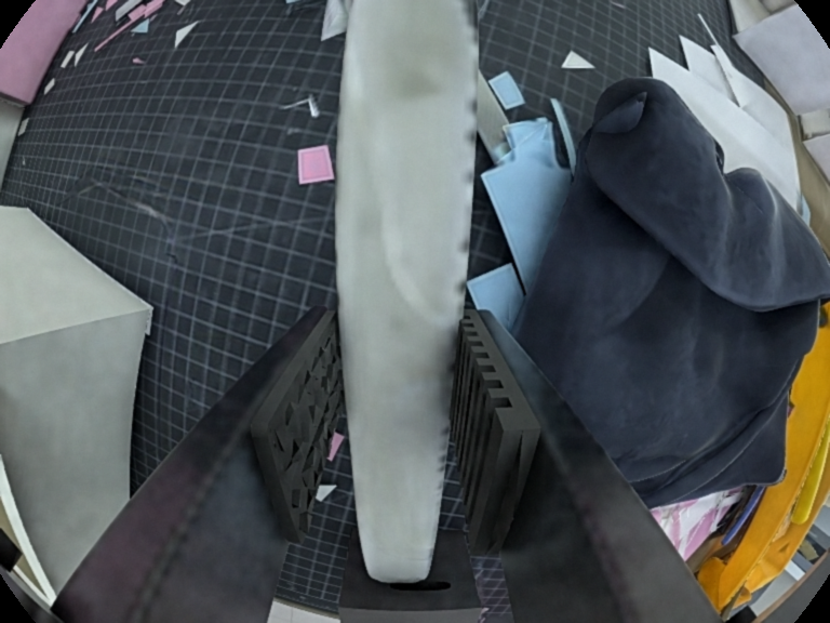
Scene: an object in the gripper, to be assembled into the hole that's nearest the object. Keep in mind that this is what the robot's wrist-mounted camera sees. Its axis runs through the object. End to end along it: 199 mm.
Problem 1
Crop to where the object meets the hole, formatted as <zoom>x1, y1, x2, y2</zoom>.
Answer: <zoom>320, 383, 560, 623</zoom>
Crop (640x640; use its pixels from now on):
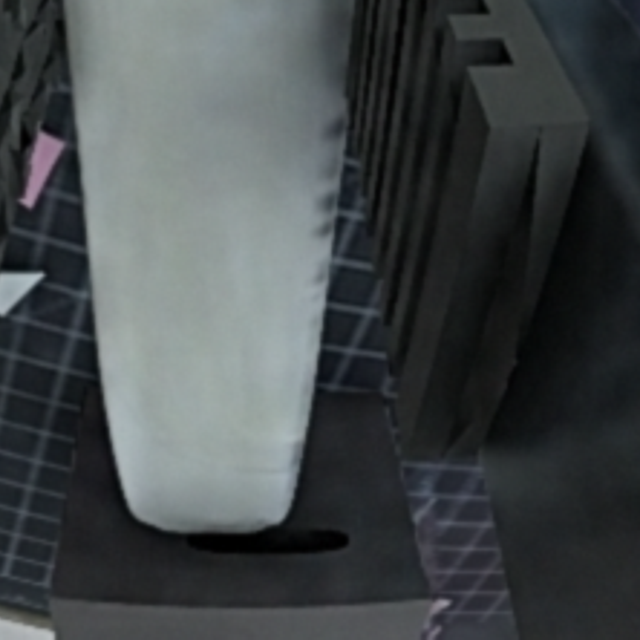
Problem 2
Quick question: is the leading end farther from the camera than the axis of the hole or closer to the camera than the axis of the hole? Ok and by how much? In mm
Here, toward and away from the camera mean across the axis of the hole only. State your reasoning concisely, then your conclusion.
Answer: Leading end at (209, 528), hole at (268, 541)
Gap along the axis ≈ 3.5 mm
Pushed straight in, it lands at (208, 540)
Its miss has a component of 3.4 px closer to the camera
Scale that way ≈ 4.58 px/mm
Offset = 3.4 / 4.58 = 0.7 mm
So: 0.7 mm closer
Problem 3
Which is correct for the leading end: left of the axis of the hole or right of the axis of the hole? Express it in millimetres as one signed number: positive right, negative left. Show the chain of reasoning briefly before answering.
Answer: Leading end at (209, 528), hole at (268, 541)
Gap along the axis ≈ 3.5 mm
Pushed straight in, it lands at (208, 540)
Its miss has a component of 59.2 px left
Scale that way ≈ 6.35 px/mm
Offset = 59.2 / 6.35 = 9.3 mm
So: -9.3
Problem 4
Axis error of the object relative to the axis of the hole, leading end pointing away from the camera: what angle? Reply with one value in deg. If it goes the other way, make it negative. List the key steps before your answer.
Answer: If it were straight, the object would be seen about 37° from end-on
It's seen about 22° from end-on
Its tail end leans 37 - 22 = 15° closer to the camera, so its leading end points farther from the camera
So: 15
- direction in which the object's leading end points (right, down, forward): [-0.04, 0.92, 0.38]
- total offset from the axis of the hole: 9.4 mm
